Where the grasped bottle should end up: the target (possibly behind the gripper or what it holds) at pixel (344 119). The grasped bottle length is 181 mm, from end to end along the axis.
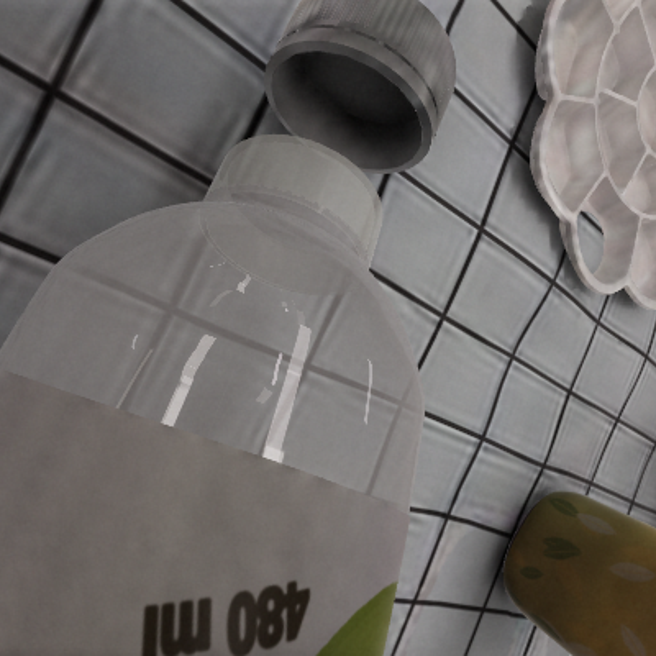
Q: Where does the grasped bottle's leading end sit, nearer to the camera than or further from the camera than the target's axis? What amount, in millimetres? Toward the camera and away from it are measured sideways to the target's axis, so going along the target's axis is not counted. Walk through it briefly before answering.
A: Leading end at (299, 205), target at (344, 119)
Gap along the axis ≈ 26.3 mm
Pushed straight in, it lands at (348, 100)
Its miss has a component of 19.0 px nearer to the camera
Scale that way ≈ 2.71 px/mm
Offset = 19.0 / 2.71 = 7.0 mm
=> 7.0 mm nearer
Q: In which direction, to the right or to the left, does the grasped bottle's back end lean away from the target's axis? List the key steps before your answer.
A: Leading end at (299, 205)
50 mm back along its center line: (212, 428)
If it were straight, that would be at (200, 416)
The difference has a component of 14.6 px to the right
At about 5.22 px/mm, that's 14.6 / 5.22 = 2.8 mm
Its back end leans asin(2.8 / 50) = 3° that way, so its leading end points to the left
=> Right
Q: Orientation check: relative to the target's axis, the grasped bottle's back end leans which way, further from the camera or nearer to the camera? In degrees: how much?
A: 17° nearer
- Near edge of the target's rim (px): (370, 65)
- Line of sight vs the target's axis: 58°
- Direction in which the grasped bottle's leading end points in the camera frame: [0.32, -0.88, 0.34]
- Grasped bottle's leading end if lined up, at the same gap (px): (298, 217)
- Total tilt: 18°
